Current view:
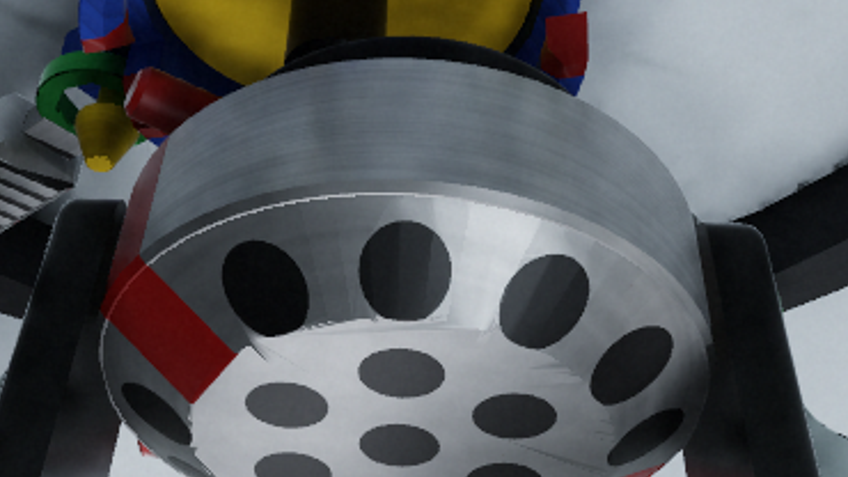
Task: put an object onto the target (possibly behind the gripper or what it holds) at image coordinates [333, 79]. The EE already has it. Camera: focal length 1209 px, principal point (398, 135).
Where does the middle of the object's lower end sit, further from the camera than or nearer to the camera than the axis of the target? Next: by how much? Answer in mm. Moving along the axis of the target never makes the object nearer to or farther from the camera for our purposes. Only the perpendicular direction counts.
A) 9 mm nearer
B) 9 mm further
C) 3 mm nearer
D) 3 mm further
B

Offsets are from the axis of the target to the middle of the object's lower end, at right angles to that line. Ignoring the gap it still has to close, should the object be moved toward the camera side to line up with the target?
Yes

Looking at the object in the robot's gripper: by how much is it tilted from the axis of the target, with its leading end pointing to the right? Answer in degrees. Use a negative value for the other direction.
+1.3

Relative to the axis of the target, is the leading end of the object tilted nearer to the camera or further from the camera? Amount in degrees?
further, 5.9 deg

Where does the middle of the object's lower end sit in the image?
(412, 184)

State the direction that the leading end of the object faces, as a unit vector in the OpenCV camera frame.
[0.05, -0.71, 0.71]

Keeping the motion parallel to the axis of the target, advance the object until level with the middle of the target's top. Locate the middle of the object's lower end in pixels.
(414, 130)

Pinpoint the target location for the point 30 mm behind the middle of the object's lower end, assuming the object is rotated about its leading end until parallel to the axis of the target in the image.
(406, 416)
